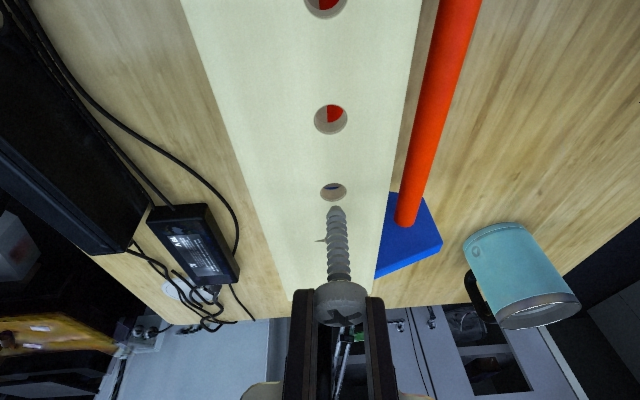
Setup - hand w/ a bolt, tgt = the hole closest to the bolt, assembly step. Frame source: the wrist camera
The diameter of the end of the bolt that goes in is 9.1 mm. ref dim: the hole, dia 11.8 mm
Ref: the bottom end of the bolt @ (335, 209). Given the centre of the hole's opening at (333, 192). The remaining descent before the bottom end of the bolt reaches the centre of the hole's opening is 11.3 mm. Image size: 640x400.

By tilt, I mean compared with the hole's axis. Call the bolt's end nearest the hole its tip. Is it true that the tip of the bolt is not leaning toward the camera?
Yes

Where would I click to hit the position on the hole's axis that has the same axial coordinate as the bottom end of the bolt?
(335, 209)

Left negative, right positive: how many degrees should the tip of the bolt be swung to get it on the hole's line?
-4°

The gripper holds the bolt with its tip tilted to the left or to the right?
The tip is tilted to the right.

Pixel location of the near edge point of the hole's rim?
(332, 183)

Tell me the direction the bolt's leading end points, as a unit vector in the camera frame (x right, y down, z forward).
[0.00, -0.70, 0.71]

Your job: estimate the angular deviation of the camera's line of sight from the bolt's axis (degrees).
47°

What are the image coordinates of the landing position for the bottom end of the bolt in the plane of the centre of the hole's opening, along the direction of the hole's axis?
(333, 192)

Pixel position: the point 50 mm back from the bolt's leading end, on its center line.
(341, 317)
